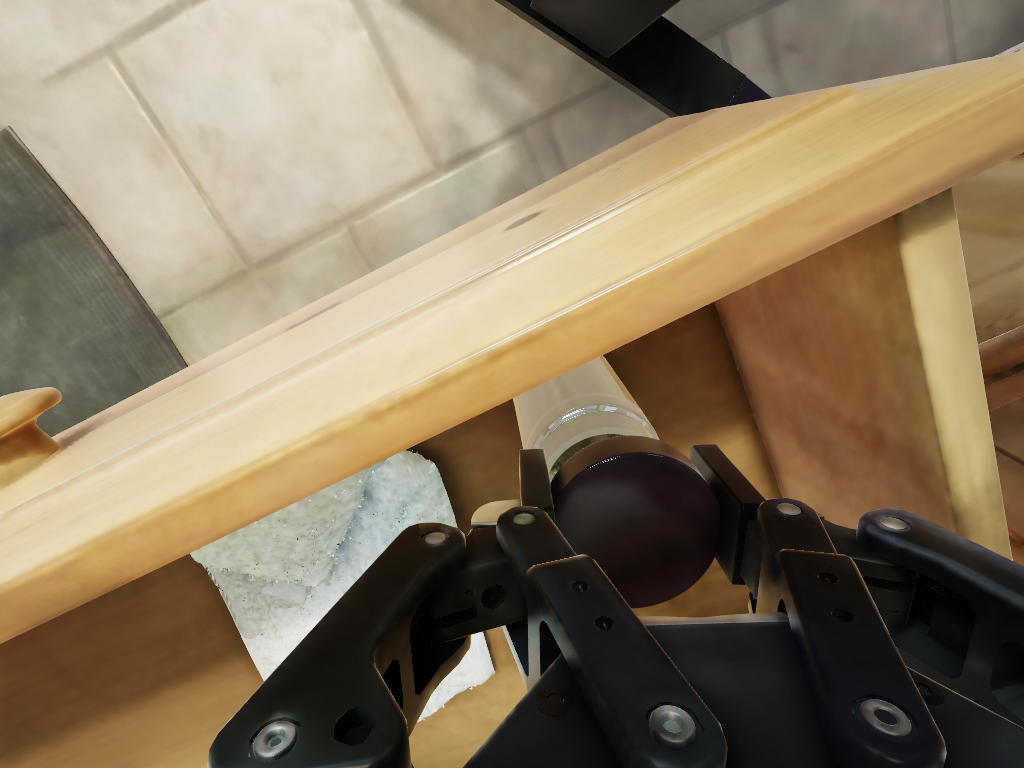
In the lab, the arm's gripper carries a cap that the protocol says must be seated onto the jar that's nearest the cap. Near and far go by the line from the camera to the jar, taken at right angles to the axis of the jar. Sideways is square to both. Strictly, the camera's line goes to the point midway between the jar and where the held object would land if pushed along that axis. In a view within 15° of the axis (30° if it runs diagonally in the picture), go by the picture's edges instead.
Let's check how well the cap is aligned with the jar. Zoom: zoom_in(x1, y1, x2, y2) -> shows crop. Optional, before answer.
zoom_in(470, 360, 790, 680)
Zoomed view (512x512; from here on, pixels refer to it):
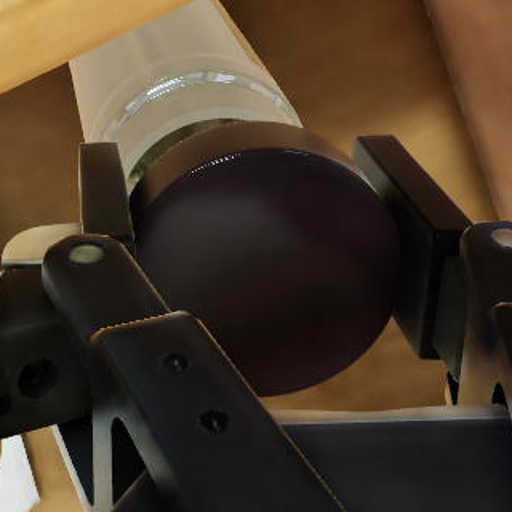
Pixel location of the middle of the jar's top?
(215, 204)
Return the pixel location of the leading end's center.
(248, 242)
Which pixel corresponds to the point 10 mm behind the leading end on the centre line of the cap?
(260, 273)
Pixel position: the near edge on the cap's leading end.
(201, 130)
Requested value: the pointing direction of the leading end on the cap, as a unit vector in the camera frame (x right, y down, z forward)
[-0.01, -0.28, 0.96]
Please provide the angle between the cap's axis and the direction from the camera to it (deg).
31
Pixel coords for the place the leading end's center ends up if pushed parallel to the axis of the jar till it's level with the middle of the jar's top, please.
(233, 208)
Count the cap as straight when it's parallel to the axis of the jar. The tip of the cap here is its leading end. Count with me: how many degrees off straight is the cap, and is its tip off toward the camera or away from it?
6 degrees, away from the camera.
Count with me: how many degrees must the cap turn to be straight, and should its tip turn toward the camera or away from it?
6 degrees, toward the camera.
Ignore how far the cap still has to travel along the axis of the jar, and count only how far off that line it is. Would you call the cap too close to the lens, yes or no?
No
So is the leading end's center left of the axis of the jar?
No
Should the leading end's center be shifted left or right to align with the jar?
Left
